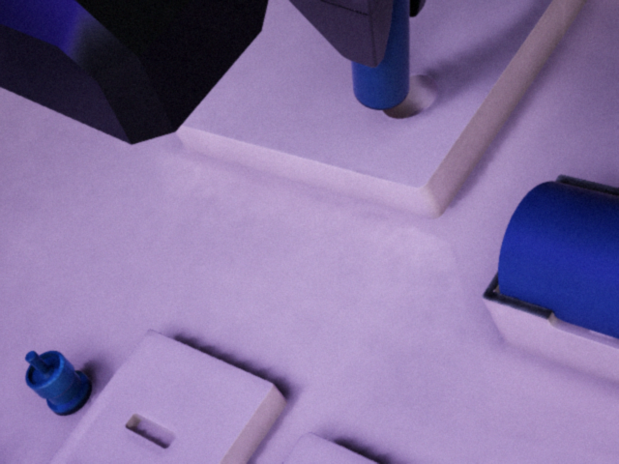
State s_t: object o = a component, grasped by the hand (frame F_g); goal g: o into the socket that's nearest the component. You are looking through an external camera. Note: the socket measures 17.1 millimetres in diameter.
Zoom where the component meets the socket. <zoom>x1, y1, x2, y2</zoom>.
<zoom>320, 50, 460, 190</zoom>
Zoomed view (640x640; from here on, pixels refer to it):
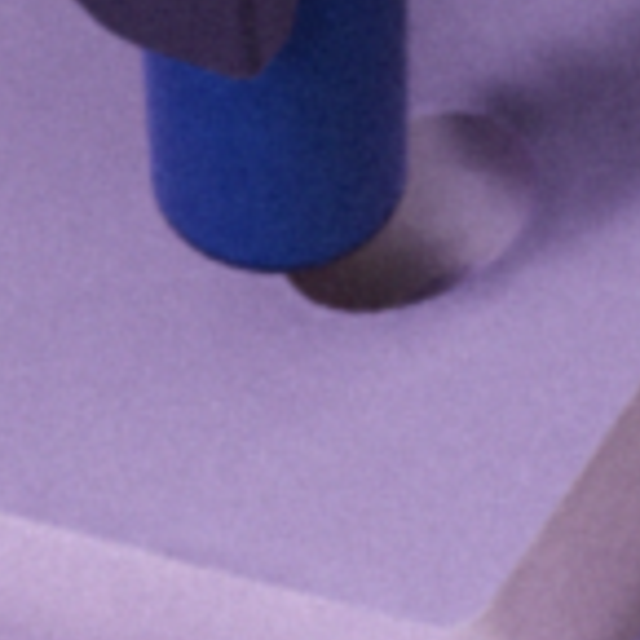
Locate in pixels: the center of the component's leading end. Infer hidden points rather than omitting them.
(279, 171)
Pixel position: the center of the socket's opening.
(406, 209)
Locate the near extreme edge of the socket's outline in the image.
(447, 289)
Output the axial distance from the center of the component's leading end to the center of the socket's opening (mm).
11.7
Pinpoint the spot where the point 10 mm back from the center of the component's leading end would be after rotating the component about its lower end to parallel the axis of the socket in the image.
(220, 56)
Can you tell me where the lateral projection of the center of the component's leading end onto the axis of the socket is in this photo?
(343, 80)
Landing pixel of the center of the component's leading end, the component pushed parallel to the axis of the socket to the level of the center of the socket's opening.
(344, 299)
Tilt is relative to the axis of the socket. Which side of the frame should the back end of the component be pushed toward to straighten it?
Left
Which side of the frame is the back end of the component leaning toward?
Right
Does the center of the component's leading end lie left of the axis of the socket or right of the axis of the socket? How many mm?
6.0 mm left
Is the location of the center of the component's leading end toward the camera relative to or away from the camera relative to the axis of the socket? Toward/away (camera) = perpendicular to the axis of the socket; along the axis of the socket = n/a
Toward
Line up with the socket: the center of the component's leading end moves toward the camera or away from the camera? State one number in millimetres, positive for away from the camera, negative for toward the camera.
5.1
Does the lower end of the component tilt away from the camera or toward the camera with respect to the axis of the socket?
Away
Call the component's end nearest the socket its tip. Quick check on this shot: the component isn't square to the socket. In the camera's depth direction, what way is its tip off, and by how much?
Away from the camera, 18°
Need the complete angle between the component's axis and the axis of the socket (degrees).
23
